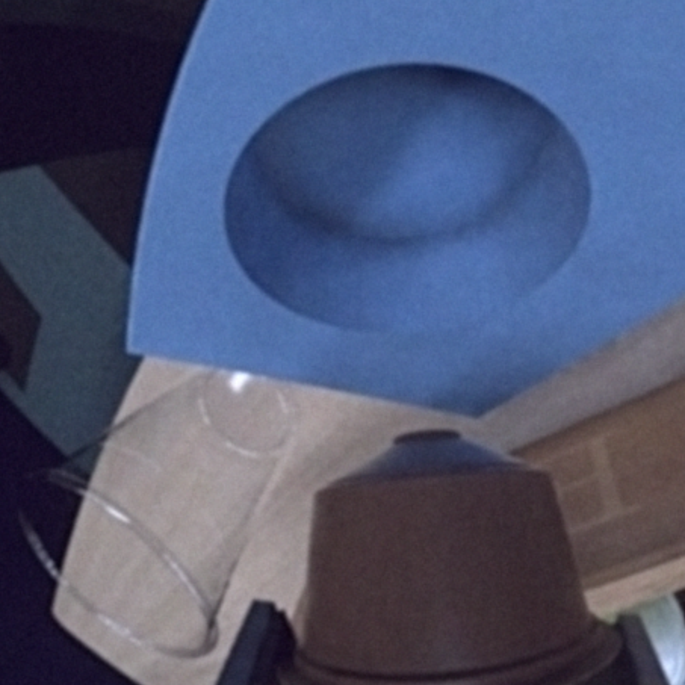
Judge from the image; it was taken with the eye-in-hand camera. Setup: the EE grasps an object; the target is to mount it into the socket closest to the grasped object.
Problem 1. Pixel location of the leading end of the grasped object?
[427, 435]

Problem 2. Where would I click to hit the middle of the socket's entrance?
[409, 231]

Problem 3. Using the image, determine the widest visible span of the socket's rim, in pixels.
368

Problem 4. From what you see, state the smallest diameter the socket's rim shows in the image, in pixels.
268

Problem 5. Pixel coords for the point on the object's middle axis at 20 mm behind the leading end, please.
[439, 559]

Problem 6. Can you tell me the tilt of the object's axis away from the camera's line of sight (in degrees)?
79

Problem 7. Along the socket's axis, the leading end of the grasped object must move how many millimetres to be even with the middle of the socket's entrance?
14.5 mm

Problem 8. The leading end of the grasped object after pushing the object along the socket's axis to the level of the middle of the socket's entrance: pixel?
[420, 358]

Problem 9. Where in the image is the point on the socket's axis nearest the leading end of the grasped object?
[416, 327]

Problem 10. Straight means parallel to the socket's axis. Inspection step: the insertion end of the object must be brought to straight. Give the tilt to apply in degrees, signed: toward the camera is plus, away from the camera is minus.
-11°

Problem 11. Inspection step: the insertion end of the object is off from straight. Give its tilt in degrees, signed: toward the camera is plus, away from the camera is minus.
11°

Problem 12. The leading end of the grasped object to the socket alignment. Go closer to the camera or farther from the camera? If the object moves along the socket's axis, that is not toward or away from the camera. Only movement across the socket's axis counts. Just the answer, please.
closer

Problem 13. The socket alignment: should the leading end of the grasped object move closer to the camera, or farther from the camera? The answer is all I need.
closer
